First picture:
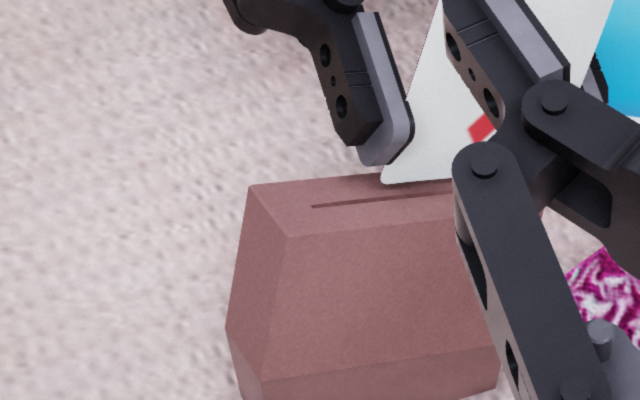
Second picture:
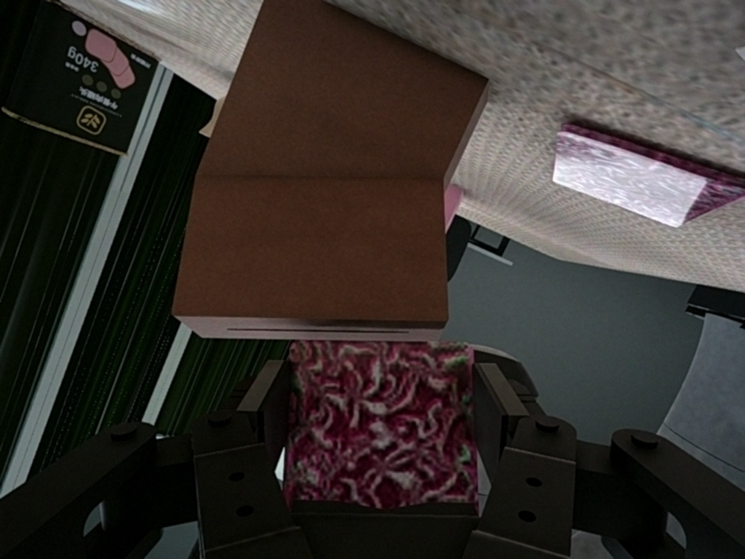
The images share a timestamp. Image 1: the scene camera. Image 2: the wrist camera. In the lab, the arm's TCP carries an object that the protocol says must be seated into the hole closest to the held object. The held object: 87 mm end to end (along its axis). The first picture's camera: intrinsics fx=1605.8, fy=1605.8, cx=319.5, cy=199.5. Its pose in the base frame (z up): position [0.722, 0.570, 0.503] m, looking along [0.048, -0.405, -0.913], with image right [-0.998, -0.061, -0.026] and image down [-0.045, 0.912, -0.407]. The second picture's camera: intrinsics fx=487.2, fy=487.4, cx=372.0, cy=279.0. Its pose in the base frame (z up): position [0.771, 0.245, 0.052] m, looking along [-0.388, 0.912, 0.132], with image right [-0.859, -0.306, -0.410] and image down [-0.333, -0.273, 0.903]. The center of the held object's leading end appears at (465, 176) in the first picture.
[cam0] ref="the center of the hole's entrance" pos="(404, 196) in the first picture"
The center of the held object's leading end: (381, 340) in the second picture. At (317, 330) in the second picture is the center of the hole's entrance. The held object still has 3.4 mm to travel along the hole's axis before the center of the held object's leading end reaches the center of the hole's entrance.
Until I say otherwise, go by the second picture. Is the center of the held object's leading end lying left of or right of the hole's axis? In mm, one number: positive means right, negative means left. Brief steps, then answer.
Leading end at (381, 340), hole at (317, 330)
Gap along the axis ≈ 3.4 mm
Pushed straight in, it lands at (381, 330)
Its miss has a component of 64.0 px right
Scale that way ≈ 3.17 px/mm
Offset = 64.0 / 3.17 = 20.2 mm
Final answer: +20.2

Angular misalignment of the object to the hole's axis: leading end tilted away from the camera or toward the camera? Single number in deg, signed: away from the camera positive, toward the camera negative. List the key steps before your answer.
If it were straight, the object would be seen about 76° from end-on
It's seen about 83° from end-on
Its tail end leans 83 - 76 = 7° away from the camera, so its leading end points toward the camera
Final answer: -7

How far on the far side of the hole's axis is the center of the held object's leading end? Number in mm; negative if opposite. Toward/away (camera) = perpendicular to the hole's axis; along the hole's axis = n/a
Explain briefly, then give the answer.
The second picture: leading end at (381, 340), hole at (317, 330)
The first picture: leading end at (465, 176), hole at (404, 196)
Let g be the gap along the axis, d the offset away from the second picture's camera, and s the offset to the right in the second picture
s ≈ 20.2 mm
In the second picture it looks 2.1 mm out along the axis: 0.97 g + 0.26 d - 0.02 s = 2.1
In the first picture it looks 9.5 mm out along the axis: 0.87 g - 0.42 d + 0.26 s = 9.5
Solving: g = 3.4 mm, d = -3.1 mm
Final answer: -3.1
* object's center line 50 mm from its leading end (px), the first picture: (517, 29)
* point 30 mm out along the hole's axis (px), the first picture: (425, 102)
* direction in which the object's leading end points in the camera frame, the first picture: [-0.22, 0.77, 0.59]
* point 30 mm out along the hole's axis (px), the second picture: (311, 429)
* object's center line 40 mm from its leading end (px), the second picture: (380, 478)
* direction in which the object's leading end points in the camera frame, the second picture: [0.02, -0.97, 0.24]
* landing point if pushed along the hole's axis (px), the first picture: (462, 186)
